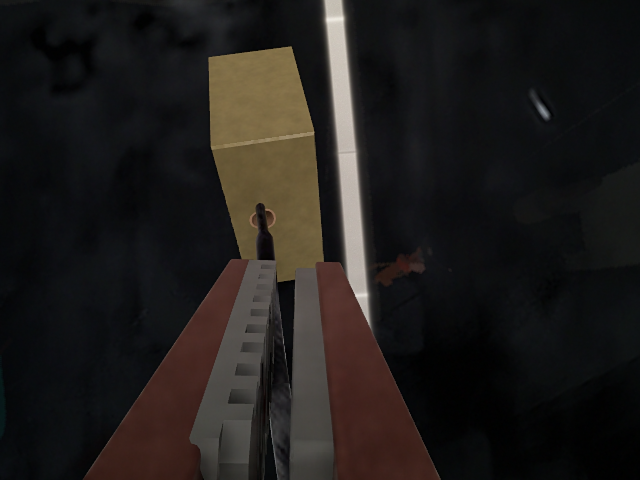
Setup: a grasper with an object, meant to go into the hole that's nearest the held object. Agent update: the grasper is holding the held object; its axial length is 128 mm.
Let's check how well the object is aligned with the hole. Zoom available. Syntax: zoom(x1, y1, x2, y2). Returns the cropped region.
zoom(190, 140, 320, 270)
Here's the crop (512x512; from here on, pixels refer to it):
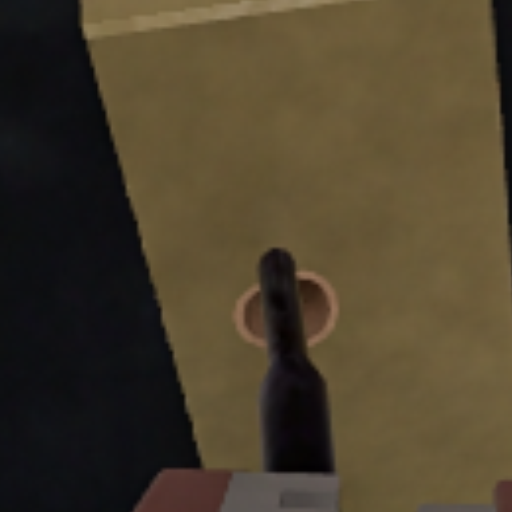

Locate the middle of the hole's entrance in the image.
[288, 311]

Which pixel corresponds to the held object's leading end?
[276, 265]

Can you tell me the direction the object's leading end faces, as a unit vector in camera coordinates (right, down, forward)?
[-0.18, -0.71, 0.69]

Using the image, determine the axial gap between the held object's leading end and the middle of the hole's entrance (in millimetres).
3

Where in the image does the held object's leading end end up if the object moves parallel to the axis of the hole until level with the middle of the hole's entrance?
[272, 234]

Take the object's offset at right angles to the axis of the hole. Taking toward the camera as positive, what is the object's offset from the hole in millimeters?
6 mm

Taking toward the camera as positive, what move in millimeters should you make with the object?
-6 mm
